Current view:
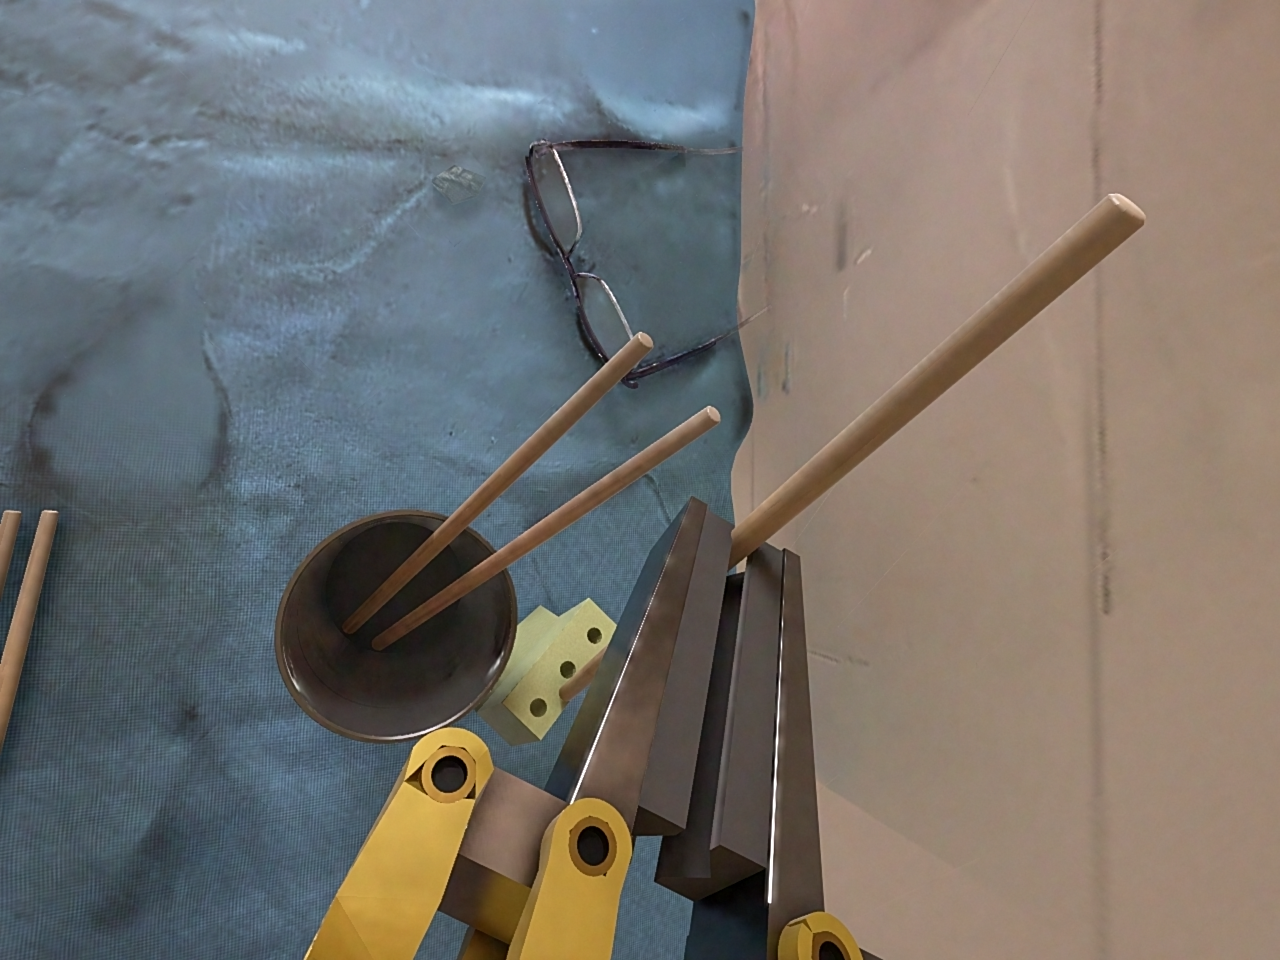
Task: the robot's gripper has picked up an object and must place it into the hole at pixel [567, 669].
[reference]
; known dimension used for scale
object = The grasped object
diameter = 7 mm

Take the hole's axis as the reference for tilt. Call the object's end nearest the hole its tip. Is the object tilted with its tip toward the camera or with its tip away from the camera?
It's tilted 5° with its tip away from the camera.

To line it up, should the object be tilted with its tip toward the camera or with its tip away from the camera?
Tilt it 5° with its tip toward the camera.

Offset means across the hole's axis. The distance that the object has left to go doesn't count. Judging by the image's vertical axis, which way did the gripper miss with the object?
Down

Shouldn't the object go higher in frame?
Yes

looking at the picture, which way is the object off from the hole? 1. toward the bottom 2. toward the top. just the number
1

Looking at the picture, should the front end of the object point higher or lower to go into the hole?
higher

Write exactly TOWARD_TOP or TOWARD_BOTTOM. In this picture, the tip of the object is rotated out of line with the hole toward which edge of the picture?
TOWARD_BOTTOM

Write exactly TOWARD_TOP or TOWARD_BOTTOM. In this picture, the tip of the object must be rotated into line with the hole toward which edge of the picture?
TOWARD_TOP

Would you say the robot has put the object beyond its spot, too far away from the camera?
No

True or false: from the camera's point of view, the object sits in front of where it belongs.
True
